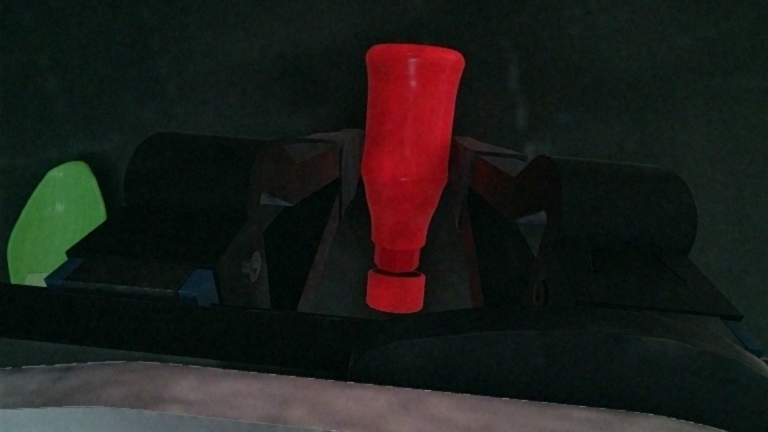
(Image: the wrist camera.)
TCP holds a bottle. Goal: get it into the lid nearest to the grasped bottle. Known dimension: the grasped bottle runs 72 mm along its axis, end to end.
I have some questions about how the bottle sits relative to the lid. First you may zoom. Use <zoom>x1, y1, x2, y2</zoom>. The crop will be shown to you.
<zoom>300, 130, 510, 340</zoom>
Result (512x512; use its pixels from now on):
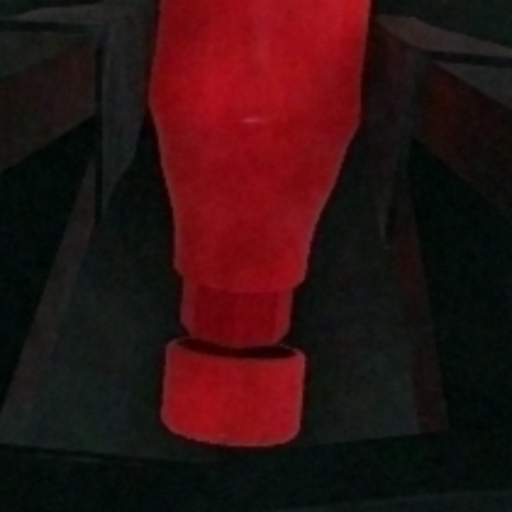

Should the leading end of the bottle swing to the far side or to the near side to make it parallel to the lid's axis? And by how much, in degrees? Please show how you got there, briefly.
If it were straight, the bottle would be seen about 82° from end-on
It's seen about 67° from end-on
Its tail end leans 82 - 67 = 15° to the near side, so its leading end points to the far side
Answer: 15° to the near side

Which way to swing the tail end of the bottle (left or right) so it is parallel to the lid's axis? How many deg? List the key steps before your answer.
Leading end at [234, 326]
30 mm back along its center line: [253, 126]
If it were straight, that would be at [251, 122]
The difference has a component of 2.4 px right
At about 7.06 px/mm, that's 2.4 / 7.06 = 0.3 mm
Its tail end leans asin(0.3 / 30) = 1° that way, so its leading end points left
Answer: 1° left

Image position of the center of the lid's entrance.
[236, 347]

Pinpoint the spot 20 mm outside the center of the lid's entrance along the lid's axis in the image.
[247, 211]

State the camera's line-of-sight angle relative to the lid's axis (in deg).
81

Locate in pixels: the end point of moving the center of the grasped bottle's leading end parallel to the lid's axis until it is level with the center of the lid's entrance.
[232, 347]
